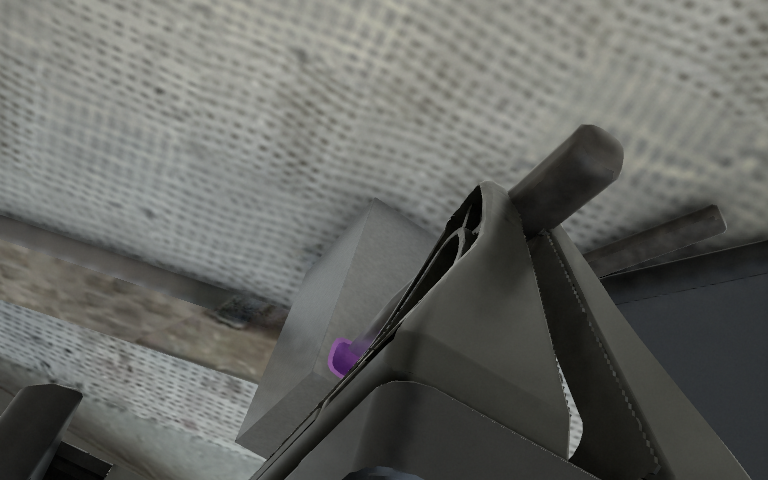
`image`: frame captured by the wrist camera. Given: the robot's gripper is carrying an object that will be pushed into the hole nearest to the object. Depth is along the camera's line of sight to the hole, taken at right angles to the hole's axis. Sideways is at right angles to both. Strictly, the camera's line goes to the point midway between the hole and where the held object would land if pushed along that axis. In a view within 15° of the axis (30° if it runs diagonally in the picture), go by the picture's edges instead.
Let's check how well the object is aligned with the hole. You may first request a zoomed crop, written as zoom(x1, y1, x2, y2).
zoom(290, 310, 390, 410)
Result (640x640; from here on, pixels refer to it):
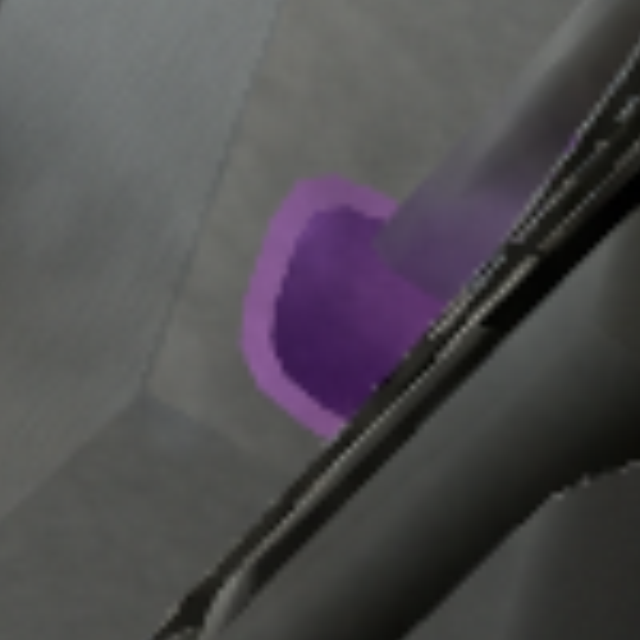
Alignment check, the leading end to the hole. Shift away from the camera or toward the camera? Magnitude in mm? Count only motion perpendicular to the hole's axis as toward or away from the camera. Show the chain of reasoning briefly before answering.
Leading end at (448, 276), hole at (388, 333)
Gap along the axis ≈ 2.6 mm
Pushed straight in, it lands at (414, 306)
Its miss has a component of 37.3 px away from the camera
Scale that way ≈ 18.9 px/mm
Offset = 37.3 / 18.9 = 2.0 mm
=> 2.0 mm toward
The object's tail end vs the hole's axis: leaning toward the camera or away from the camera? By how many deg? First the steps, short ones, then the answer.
If it were straight, the object would be seen about 43° from end-on
It's seen about 31° from end-on
Its tail end leans 43 - 31 = 12° toward the camera, so its leading end points away from the camera
=> 12° toward
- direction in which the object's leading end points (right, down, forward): [-0.43, 0.46, 0.78]
